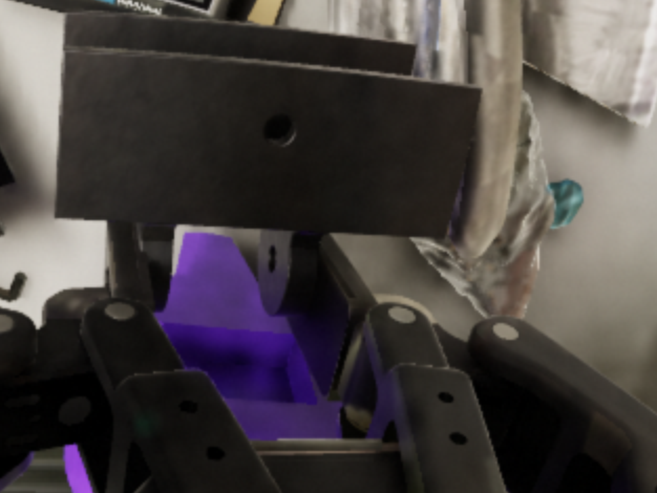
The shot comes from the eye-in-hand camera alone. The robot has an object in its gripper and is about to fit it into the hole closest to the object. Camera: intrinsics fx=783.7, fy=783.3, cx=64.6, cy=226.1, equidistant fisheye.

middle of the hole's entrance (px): (233, 362)
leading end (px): (211, 305)
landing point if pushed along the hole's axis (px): (192, 375)
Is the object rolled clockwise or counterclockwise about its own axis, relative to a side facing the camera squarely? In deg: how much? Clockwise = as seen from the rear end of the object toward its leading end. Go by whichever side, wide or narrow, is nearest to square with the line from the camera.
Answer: counterclockwise, 14°
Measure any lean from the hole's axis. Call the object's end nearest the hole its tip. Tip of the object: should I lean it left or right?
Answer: Left.
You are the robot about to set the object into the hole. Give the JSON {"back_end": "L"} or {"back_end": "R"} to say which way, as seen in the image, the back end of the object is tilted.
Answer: {"back_end": "L"}
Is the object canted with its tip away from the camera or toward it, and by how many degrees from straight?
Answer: Tip toward the camera, 3°
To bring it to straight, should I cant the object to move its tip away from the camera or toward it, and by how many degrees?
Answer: Tip away from the camera, 3°
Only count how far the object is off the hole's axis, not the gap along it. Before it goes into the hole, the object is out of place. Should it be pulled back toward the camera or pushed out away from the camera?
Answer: Pushed out
